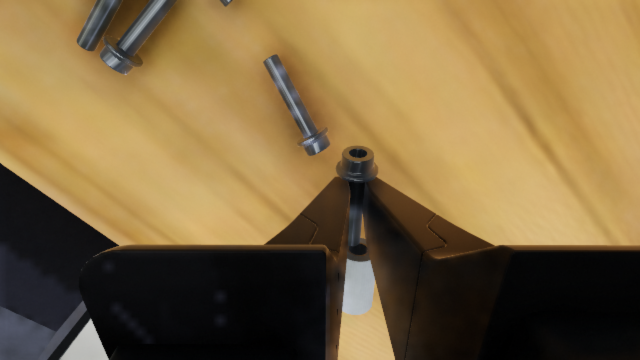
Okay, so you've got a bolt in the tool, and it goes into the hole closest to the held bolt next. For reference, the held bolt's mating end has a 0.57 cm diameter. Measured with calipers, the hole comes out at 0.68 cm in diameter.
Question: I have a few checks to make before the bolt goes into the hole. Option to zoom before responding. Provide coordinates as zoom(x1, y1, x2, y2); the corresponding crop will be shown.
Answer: zoom(250, 140, 390, 280)
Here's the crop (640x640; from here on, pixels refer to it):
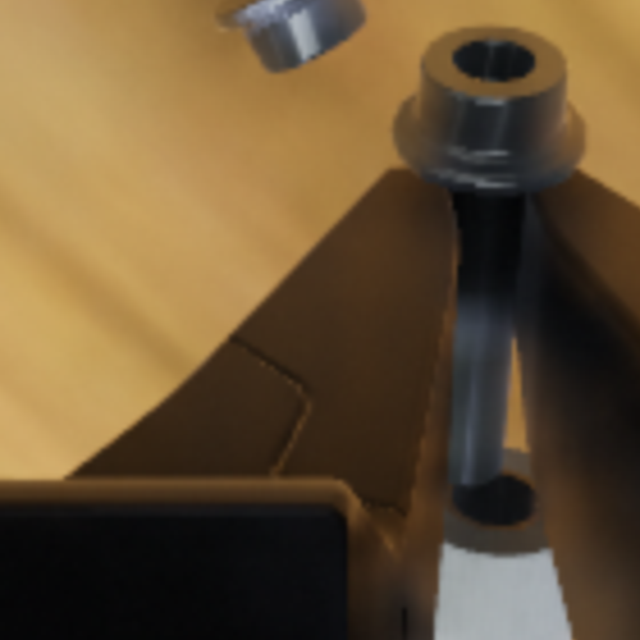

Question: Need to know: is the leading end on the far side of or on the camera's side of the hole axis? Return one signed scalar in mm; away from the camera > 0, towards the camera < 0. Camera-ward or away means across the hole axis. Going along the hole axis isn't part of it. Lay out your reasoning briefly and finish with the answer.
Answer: Leading end at (466, 462), hole at (494, 498)
Gap along the axis ≈ 3.1 mm
Pushed straight in, it lands at (463, 494)
Its miss has a component of 0.7 px away from the camera
Scale that way ≈ 7.75 px/mm
Offset = 0.7 / 7.75 = 0.1 mm
Final answer: 0.1

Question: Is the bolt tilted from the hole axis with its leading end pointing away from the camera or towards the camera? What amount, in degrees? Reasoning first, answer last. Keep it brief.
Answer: Leading end at (466, 462)
30 mm back along its center line: (488, 142)
If it were straight, that would be at (493, 107)
The difference has a component of 29.3 px towards the camera
At about 5.82 px/mm, that's 29.3 / 5.82 = 5.0 mm
Its rear end leans asin(5.0 / 30) = 10° that way, so its leading end points away from the camera
Final answer: 10 degrees away
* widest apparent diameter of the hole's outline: 88 px
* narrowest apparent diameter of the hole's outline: 53 px
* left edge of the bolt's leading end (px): (429, 458)
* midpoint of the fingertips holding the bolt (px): (464, 237)
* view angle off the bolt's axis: 45 degrees
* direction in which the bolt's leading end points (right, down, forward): [0.00, 0.82, 0.58]
